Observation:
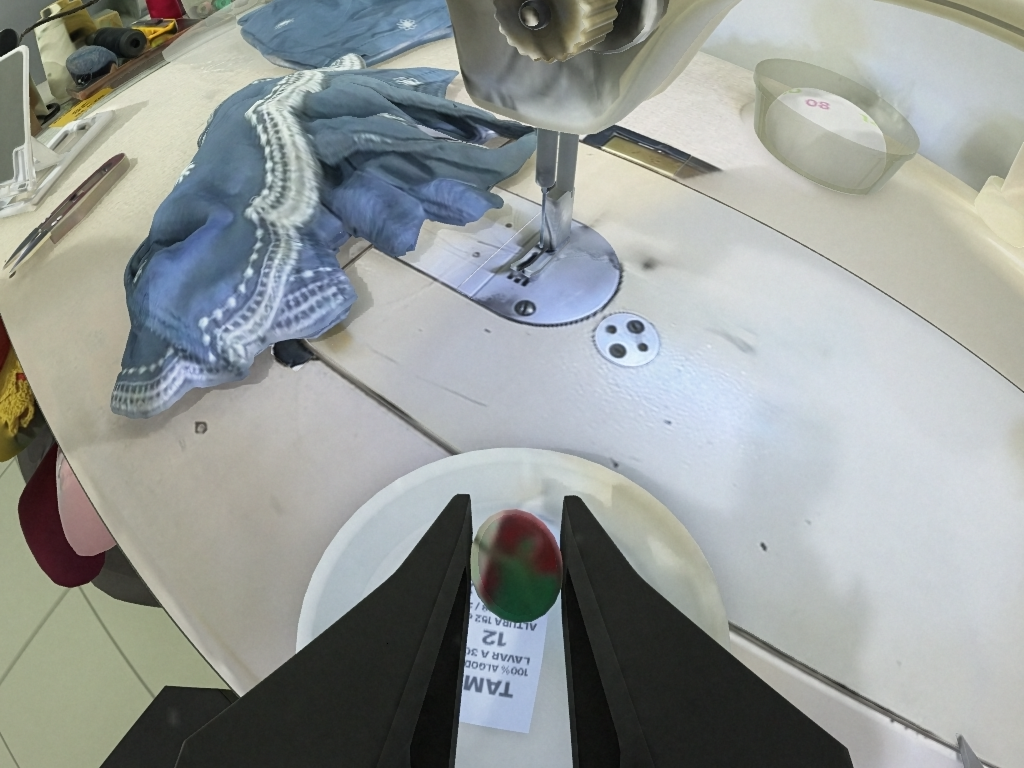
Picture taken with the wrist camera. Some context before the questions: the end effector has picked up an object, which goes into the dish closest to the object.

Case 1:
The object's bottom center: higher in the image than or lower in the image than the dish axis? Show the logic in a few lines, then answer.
Bottom at (515, 568), dish at (514, 649)
Gap along the axis ≈ 19.9 mm
Pushed straight in, it lands at (514, 585)
Its miss has a component of 64.4 px toward the top of the picture
Scale that way ≈ 3.95 px/mm
Offset = 64.4 / 3.95 = 16.3 mm
Final answer: Higher
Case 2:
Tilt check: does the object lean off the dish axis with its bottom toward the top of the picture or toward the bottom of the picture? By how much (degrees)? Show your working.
Bottom at (515, 568)
10 mm back along its center line: (515, 563)
If it were straight, that would be at (516, 557)
The difference has a component of 5.9 px toward the bottom of the picture
At about 4.9 px/mm, that's 5.9 / 4.9 = 1.2 mm
Its upper end leans asin(1.2 / 10) = 7° that way, so its bottom points toward the top of the picture
Final answer: Up, 7 deg
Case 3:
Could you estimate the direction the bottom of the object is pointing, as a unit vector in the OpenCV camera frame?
[0.01, 0.43, 0.90]
